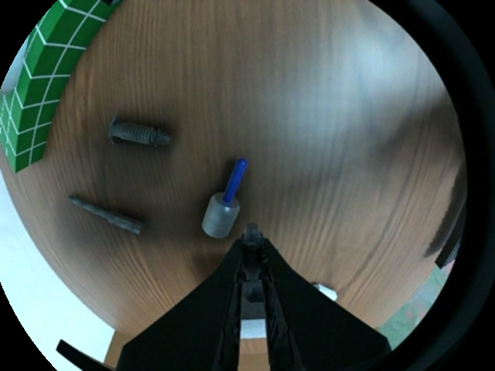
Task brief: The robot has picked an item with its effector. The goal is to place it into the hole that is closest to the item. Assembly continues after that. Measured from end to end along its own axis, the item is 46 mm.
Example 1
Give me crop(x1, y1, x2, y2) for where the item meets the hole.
crop(200, 200, 340, 340)
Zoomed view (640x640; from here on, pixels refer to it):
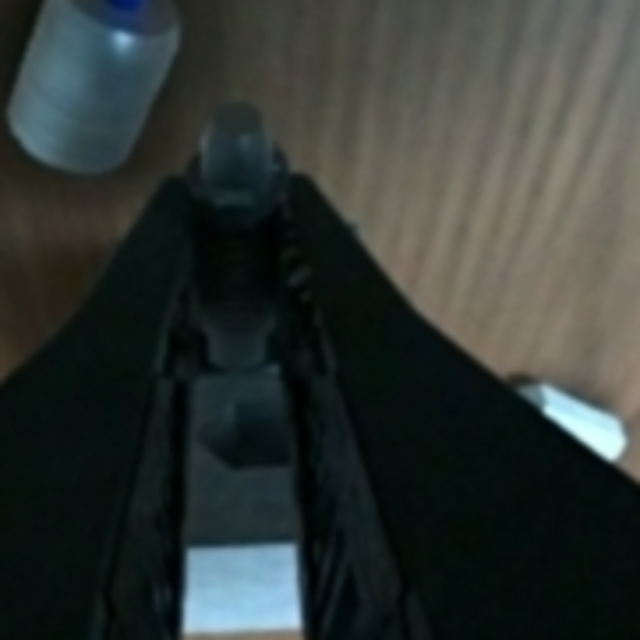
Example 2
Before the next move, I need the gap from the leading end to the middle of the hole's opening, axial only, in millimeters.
20.9 mm
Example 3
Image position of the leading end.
[236, 344]
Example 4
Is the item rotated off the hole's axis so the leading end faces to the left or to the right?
left
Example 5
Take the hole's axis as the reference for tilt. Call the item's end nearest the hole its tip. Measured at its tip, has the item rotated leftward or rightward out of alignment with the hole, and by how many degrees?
Leftward, 4°
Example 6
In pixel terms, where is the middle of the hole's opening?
[270, 433]
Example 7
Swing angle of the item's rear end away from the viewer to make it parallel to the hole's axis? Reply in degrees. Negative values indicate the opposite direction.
9
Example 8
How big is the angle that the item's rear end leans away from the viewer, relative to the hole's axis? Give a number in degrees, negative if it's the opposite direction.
-9
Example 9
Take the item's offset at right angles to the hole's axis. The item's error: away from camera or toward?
Away from the camera.
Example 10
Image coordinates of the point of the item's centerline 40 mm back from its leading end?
[237, 159]
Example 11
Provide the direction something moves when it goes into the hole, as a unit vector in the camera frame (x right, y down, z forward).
[0.10, 0.89, 0.44]
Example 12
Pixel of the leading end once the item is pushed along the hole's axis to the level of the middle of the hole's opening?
[247, 419]
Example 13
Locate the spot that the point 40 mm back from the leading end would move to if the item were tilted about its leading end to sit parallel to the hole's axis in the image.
[203, 121]
